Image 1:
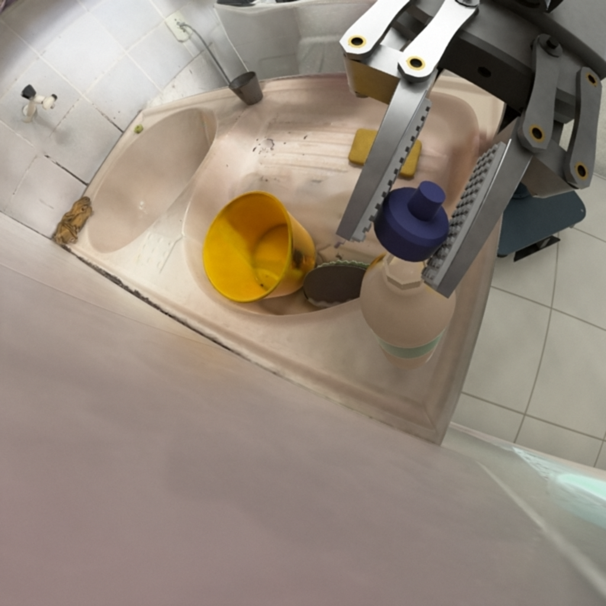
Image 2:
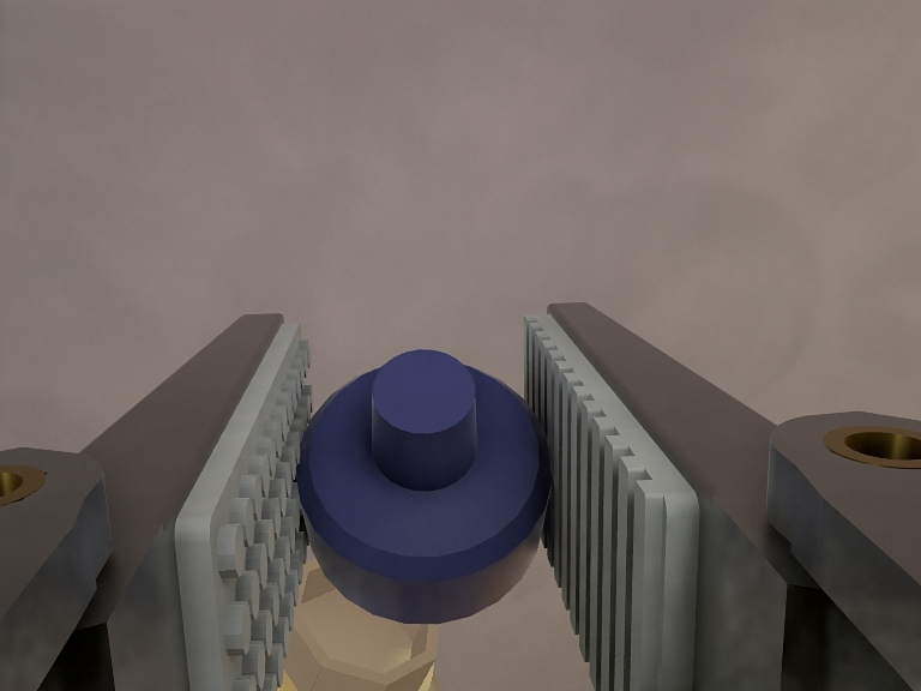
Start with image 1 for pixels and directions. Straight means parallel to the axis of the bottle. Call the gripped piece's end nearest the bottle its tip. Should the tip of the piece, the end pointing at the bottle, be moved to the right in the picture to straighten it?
Yes

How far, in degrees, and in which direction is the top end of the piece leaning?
25° to the right

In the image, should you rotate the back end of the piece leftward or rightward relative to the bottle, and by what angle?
Leftward, 25°

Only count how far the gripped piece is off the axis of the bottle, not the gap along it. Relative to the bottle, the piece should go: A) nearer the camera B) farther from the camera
A

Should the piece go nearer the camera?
Yes

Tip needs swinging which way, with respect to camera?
Away from the camera.

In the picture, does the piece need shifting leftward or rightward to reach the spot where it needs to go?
It needs shifting leftward.

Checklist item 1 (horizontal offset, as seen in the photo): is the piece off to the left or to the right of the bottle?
Right
